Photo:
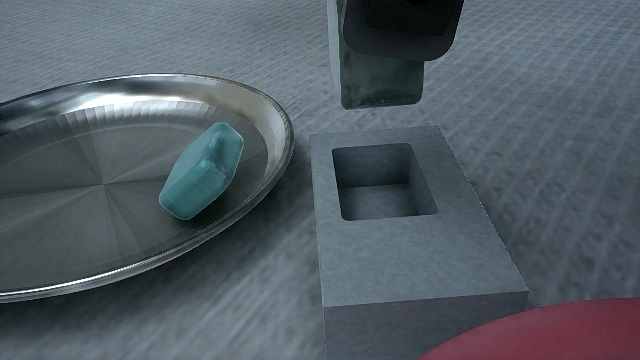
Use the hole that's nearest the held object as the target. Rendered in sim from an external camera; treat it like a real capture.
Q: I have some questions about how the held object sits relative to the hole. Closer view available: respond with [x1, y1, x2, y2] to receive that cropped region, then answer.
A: [230, 60, 480, 310]
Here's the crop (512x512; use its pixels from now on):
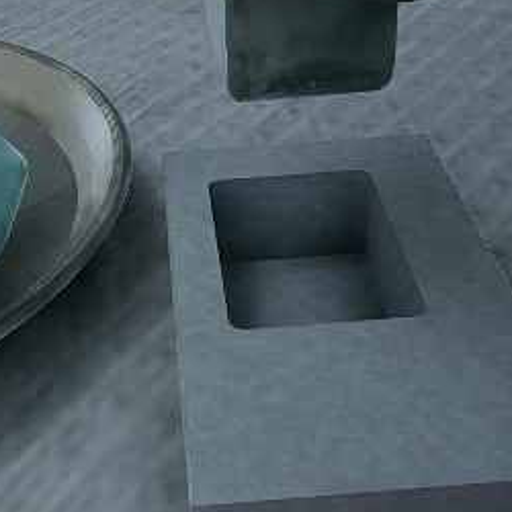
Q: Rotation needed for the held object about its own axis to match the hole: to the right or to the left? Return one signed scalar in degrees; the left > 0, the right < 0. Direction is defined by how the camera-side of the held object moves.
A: 1
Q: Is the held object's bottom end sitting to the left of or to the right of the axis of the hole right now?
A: left
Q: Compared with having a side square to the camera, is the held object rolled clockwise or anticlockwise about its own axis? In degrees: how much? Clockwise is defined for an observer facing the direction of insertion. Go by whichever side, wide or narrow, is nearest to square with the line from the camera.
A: anticlockwise, 9°
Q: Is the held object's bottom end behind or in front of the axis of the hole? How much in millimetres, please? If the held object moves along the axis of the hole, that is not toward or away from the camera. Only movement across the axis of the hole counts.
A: behind, 0.4 mm
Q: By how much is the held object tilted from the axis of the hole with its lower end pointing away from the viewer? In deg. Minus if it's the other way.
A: -1
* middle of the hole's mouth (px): (306, 240)
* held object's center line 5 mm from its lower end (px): (290, 15)
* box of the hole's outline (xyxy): [207, 168, 430, 330]
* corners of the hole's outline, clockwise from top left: (207, 180), (368, 168), (430, 315), (230, 330)
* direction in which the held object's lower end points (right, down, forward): [0.06, 0.84, 0.53]
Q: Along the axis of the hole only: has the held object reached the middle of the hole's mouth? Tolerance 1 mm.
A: no
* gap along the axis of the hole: 26.6 mm
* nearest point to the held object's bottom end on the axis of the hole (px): (309, 56)
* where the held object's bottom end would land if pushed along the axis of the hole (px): (290, 239)
